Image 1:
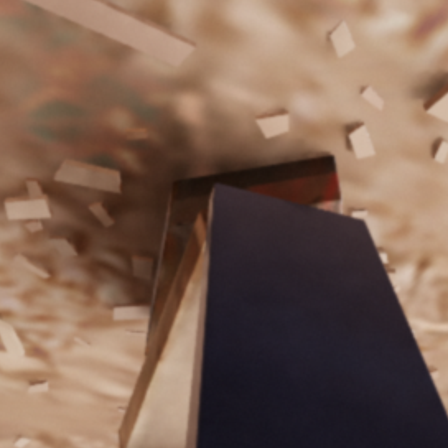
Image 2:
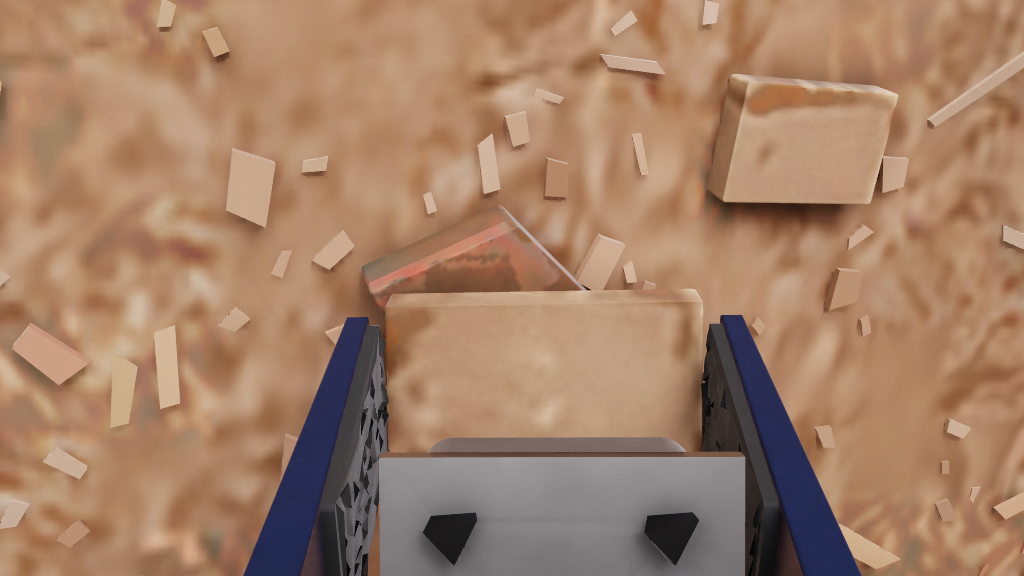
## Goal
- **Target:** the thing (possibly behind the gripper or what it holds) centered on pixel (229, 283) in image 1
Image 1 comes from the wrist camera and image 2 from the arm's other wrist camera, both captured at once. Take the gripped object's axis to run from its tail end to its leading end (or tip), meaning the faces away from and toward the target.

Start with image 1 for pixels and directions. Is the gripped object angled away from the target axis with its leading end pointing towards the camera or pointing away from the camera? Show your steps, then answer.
Leading end at (227, 336)
10 mm back along its center line: (237, 371)
If it were straight, that would be at (226, 379)
The difference has a component of 6.5 px towards the camera
At about 3.02 px/mm, that's 6.5 / 3.02 = 2.2 mm
Its tail end leans asin(2.2 / 10) = 13° that way, so its leading end points away from the camera
Final answer: away

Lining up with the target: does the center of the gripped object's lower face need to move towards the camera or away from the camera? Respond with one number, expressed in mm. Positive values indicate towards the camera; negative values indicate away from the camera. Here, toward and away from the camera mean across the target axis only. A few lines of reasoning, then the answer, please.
Image 1: leading end at (227, 336), target at (229, 283)
Image 2: leading end at (543, 382), target at (526, 346)
Let g be the gap along the axis, d the offset away from image 1's camera, and s the offset to the right in image 1
s ≈ -0.4 mm
In image 1 it looks 10.3 mm out along the axis: 0.75 g + 0.66 d = 10.3
In image 2 it looks -0.9 mm across the axis (right is positive): 0.97 d + 0.24 s = -0.9
Solving: g = 14.5 mm, d = -0.8 mm
Final answer: -0.8

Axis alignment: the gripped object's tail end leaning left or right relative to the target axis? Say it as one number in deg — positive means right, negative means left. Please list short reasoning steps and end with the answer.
Leading end at (227, 336)
10 mm back along its center line: (237, 371)
If it were straight, that would be at (226, 379)
The difference has a component of 10.2 px right
At about 5.4 px/mm, that's 10.2 / 5.4 = 1.9 mm
Its tail end leans asin(1.9 / 10) = 11° that way, so its leading end points left
Final answer: 11

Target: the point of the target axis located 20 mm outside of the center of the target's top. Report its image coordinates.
(229, 362)

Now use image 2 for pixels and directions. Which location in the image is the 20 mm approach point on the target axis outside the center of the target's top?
(556, 393)

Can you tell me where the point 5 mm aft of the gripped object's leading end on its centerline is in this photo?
(543, 392)

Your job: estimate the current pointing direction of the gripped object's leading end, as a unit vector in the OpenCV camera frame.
[0.01, -0.25, 0.97]

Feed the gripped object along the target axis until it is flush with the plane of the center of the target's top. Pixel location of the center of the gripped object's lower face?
(523, 349)

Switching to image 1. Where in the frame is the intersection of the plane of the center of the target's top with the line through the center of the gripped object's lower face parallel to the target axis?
(228, 281)
